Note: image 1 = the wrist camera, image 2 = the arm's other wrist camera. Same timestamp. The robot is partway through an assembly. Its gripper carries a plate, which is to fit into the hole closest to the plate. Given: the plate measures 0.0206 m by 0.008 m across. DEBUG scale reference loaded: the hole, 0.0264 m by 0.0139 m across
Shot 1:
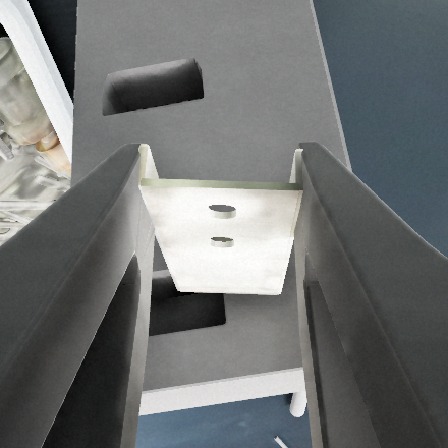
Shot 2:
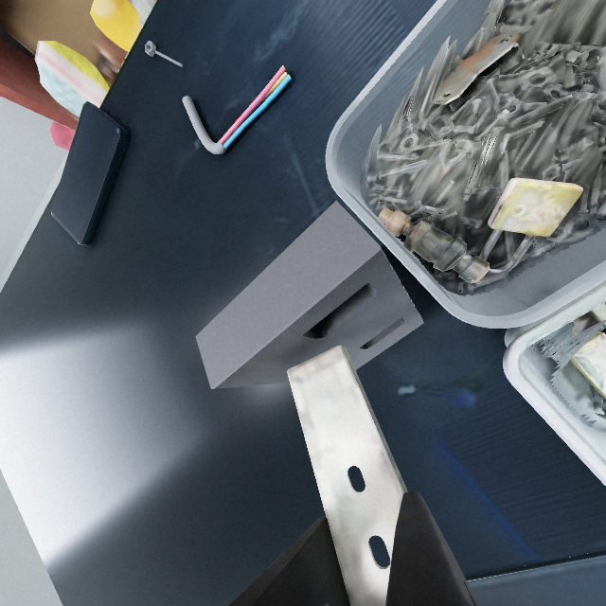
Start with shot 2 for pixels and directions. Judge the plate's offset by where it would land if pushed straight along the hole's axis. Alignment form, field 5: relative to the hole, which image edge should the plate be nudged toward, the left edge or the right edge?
Right edge

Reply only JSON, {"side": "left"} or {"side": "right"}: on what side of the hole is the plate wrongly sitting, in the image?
{"side": "left"}

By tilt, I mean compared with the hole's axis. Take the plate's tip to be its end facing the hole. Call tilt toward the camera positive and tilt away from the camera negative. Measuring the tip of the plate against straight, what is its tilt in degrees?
-4°

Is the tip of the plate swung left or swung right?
It's swung right.

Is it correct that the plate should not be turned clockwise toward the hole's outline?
Yes

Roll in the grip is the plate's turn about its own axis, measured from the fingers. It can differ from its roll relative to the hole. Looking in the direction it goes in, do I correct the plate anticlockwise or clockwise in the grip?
anticlockwise

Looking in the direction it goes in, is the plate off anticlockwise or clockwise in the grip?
clockwise

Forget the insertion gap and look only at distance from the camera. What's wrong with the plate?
Too far from the camera.

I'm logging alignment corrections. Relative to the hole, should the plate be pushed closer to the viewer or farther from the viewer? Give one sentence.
It should be pushed closer to the viewer.

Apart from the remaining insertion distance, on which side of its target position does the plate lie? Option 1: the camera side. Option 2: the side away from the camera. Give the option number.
2
